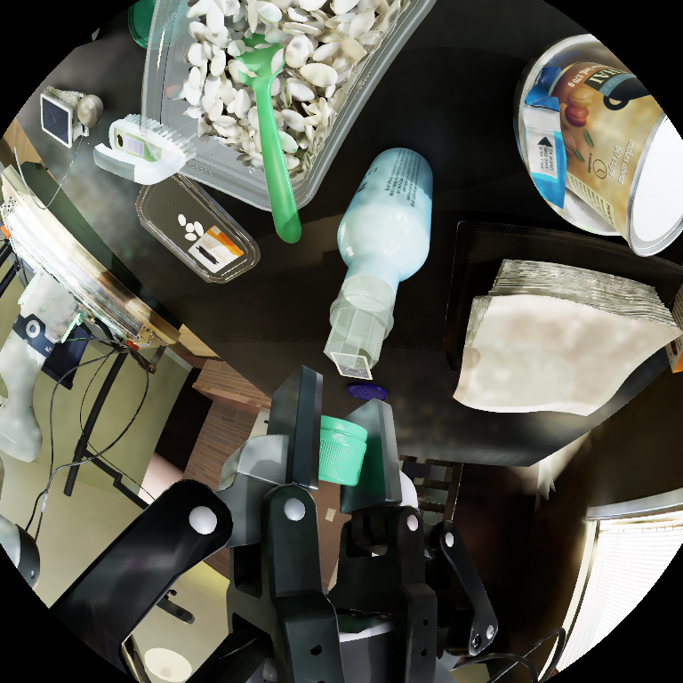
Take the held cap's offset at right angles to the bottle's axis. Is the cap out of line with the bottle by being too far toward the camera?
No
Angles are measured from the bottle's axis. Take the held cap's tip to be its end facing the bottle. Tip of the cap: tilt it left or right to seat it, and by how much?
Right by 4°
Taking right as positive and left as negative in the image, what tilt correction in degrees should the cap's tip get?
4°
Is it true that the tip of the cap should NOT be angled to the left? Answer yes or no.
yes
